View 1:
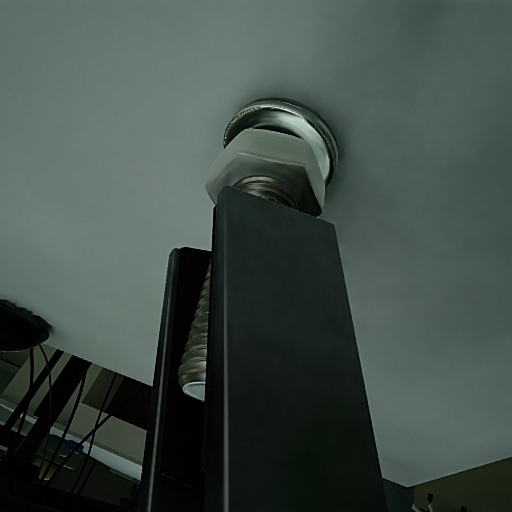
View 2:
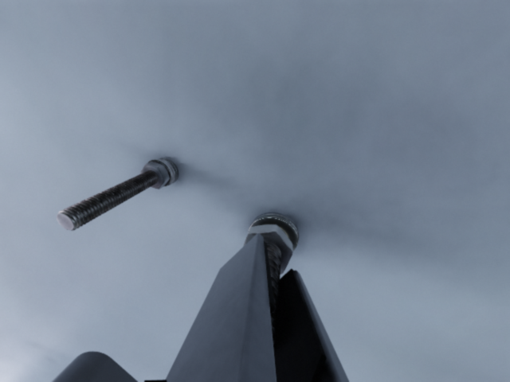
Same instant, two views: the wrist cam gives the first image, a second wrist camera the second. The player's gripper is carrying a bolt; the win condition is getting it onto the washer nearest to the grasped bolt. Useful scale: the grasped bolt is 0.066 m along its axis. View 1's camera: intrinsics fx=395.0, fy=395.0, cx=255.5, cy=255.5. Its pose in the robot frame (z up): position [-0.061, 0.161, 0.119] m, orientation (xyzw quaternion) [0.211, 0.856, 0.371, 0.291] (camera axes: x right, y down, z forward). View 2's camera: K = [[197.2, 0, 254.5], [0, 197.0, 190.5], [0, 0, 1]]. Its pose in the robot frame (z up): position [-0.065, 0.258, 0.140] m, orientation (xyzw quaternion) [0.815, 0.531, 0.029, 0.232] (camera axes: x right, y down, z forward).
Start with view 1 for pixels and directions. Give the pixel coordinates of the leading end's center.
[269, 172]

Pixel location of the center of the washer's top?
[276, 159]

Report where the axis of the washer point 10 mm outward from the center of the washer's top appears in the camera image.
[265, 180]

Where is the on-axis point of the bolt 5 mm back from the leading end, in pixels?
[267, 184]

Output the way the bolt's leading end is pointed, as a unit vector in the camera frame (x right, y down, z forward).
[0.17, -0.79, 0.58]

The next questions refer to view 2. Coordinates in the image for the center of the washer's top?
[272, 238]

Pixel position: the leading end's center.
[267, 244]

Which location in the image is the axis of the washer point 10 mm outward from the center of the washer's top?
[270, 247]

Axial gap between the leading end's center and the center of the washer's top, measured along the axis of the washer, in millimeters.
8.8 mm

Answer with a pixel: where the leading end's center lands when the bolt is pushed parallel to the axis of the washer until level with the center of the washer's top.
[269, 236]

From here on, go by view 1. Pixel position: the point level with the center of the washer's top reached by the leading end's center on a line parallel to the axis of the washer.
[278, 154]

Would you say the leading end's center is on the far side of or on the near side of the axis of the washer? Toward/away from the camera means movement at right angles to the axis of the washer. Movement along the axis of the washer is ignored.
Near side

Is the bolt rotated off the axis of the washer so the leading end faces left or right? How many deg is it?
Left, 10°

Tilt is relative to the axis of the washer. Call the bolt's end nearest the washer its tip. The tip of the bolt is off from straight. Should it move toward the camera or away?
toward

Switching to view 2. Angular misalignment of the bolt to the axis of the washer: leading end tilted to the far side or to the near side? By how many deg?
Far side, 10°

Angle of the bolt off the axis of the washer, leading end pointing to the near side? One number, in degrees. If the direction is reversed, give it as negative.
-10
